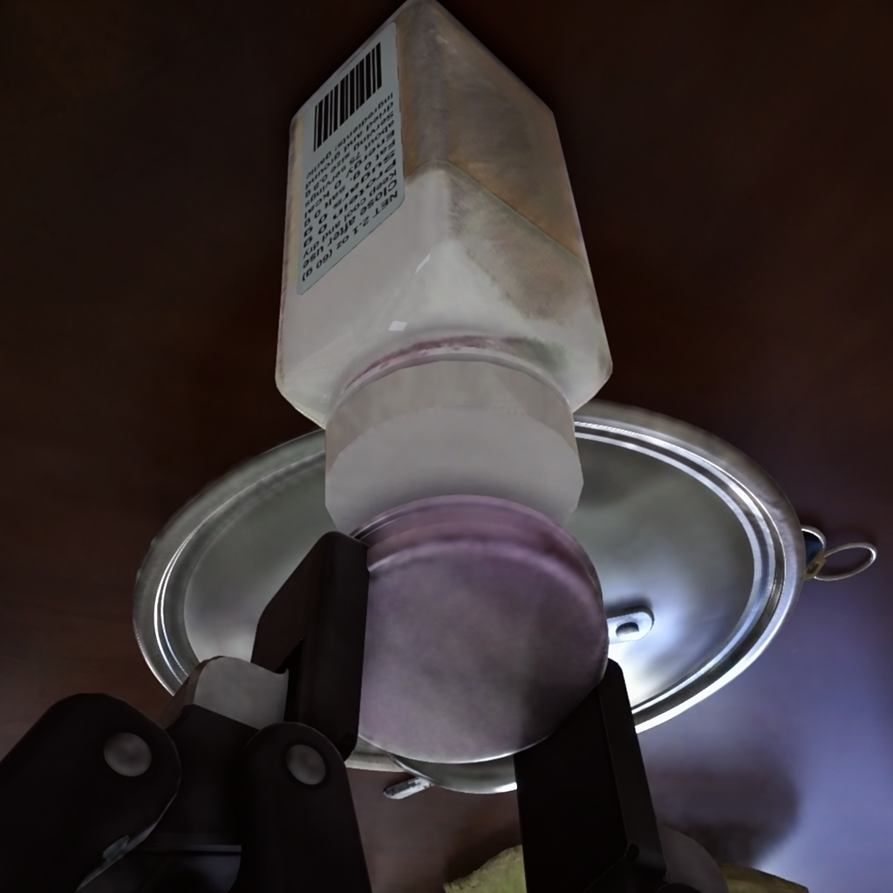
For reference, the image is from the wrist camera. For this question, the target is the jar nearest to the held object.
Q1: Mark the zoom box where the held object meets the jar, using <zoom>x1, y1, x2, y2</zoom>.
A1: <zoom>190, 220, 730, 760</zoom>
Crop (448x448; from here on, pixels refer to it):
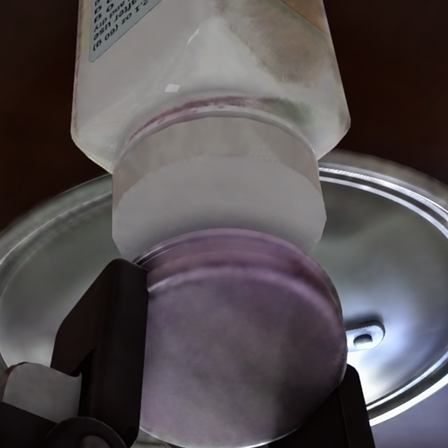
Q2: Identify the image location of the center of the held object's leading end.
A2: [220, 327]
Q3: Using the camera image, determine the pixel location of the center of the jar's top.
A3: [219, 228]
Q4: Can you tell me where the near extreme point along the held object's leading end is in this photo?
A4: [211, 225]
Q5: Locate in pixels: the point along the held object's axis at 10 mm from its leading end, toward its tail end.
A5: [225, 364]
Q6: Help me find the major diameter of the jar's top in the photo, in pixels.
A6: 215 px
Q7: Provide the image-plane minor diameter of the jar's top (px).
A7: 134 px
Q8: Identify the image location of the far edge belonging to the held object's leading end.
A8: [229, 415]
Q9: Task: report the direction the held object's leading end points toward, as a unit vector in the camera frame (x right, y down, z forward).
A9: [-0.08, -0.51, 0.85]
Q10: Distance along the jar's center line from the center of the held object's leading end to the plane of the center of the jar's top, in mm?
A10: 12 mm
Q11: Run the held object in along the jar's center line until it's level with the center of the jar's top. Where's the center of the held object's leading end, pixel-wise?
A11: [216, 274]
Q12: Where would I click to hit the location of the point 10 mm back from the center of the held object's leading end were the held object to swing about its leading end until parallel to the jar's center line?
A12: [224, 375]
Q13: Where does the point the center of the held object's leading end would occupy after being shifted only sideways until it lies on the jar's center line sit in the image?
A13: [223, 282]
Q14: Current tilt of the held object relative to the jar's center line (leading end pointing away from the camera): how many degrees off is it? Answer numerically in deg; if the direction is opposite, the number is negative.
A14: 17
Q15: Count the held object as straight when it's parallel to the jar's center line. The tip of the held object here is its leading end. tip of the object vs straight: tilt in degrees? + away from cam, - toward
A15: +17°
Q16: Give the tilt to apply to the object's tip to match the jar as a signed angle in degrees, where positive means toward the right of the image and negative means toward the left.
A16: +2°
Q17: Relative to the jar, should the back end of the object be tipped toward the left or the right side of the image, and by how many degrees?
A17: Toward the left side, 2 degrees
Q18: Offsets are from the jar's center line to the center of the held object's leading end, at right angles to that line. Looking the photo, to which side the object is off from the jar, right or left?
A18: Left
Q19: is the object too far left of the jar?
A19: yes
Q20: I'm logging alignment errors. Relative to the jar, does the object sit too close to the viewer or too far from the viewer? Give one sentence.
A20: It sits too far from the viewer.
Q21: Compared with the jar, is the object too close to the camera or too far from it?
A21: Too far
